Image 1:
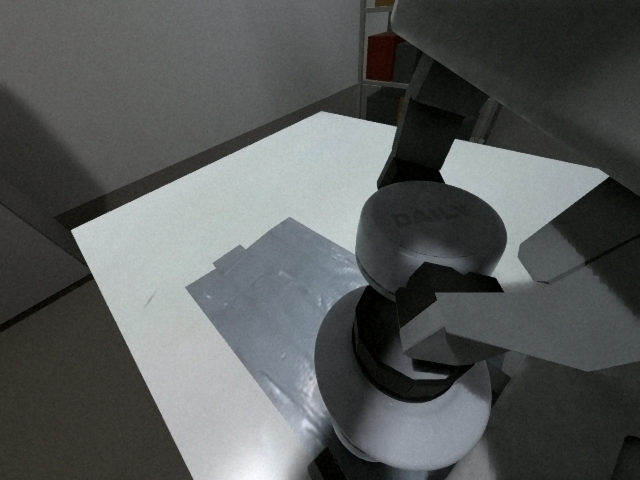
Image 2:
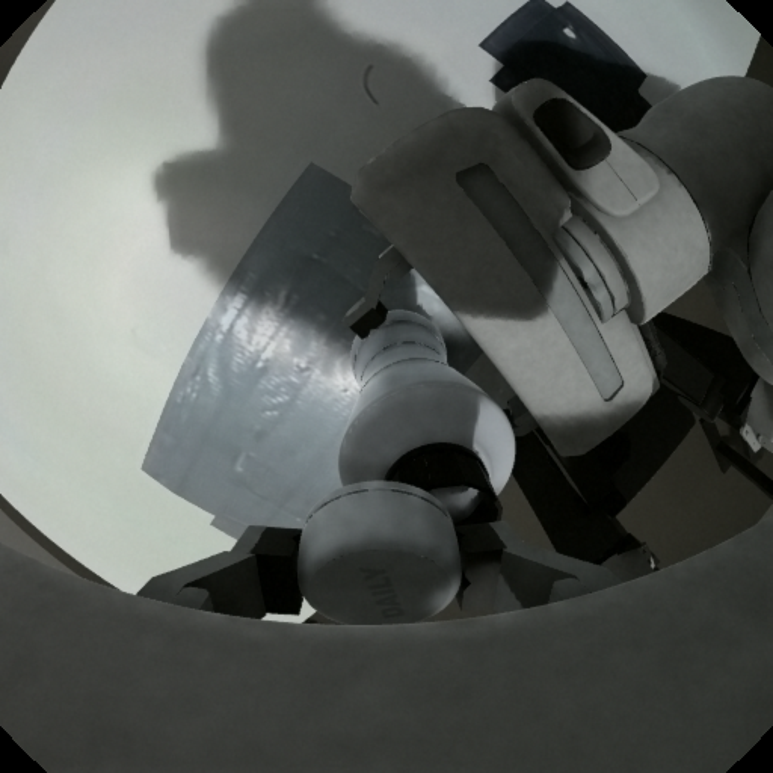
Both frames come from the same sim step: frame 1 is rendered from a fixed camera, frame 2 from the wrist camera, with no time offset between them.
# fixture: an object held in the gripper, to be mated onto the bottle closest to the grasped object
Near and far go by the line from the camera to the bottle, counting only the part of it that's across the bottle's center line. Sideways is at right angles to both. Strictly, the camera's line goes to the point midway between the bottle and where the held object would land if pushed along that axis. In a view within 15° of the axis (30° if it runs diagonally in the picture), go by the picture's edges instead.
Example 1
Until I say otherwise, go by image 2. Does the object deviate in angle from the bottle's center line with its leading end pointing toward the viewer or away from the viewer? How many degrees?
away, 1 degree
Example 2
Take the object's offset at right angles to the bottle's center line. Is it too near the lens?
Yes
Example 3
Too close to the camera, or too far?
Too close.
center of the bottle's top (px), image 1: x=413, y=320
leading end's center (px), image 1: x=414, y=256
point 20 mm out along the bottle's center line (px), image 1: x=432, y=284
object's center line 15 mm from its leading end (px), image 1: x=426, y=223
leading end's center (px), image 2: x=378, y=538
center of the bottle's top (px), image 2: x=446, y=527
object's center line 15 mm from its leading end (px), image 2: x=379, y=582
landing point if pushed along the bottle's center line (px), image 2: x=377, y=523
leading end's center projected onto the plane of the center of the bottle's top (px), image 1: x=411, y=266
